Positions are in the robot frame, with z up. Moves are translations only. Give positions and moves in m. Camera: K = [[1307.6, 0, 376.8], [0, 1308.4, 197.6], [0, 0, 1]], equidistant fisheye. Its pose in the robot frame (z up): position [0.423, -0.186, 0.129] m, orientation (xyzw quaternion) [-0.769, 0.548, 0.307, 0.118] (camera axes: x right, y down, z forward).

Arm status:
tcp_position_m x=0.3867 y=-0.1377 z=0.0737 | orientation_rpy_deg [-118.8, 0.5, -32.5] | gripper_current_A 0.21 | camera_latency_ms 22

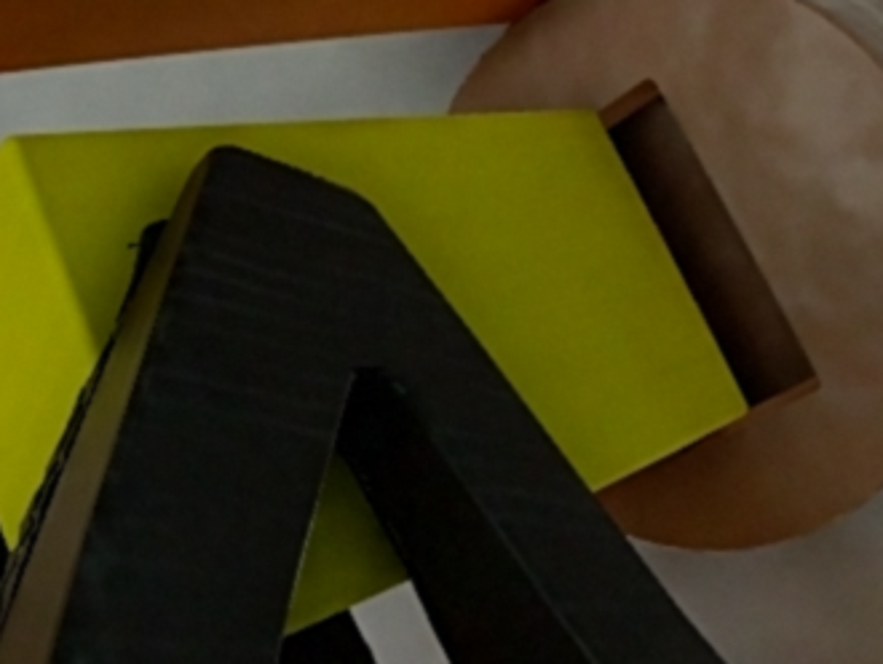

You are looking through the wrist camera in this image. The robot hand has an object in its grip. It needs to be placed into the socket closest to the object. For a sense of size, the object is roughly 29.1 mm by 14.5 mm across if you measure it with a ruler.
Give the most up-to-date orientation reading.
[-118.8, 0.5, -32.5]
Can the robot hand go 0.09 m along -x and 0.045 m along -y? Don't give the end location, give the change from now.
x=-0.0900 y=-0.0450 z=0.0000
